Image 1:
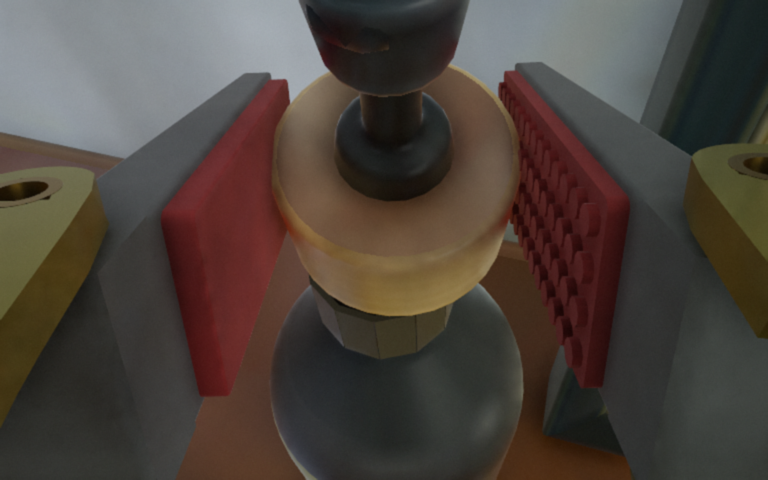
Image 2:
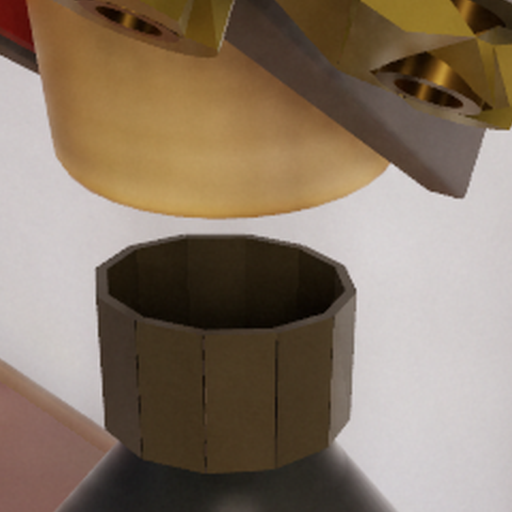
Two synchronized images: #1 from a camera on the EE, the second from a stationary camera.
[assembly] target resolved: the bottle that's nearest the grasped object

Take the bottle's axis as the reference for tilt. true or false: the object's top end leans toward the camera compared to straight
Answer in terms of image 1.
true
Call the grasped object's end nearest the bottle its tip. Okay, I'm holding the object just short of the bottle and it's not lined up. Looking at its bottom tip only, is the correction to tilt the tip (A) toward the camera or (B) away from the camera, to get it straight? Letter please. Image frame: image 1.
A
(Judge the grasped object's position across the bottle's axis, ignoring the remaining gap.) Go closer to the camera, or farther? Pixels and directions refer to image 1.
Farther.
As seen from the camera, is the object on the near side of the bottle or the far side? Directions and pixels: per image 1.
near
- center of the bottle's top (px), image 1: (380, 252)
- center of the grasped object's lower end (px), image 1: (397, 218)
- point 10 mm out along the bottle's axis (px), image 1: (377, 225)
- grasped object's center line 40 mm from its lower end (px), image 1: (389, 64)
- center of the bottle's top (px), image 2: (226, 279)
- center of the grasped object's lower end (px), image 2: (231, 144)
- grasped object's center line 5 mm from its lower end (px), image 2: (228, 101)
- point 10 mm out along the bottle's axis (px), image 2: (225, 201)
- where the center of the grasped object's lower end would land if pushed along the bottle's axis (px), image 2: (232, 301)
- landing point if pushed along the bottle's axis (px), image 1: (401, 272)
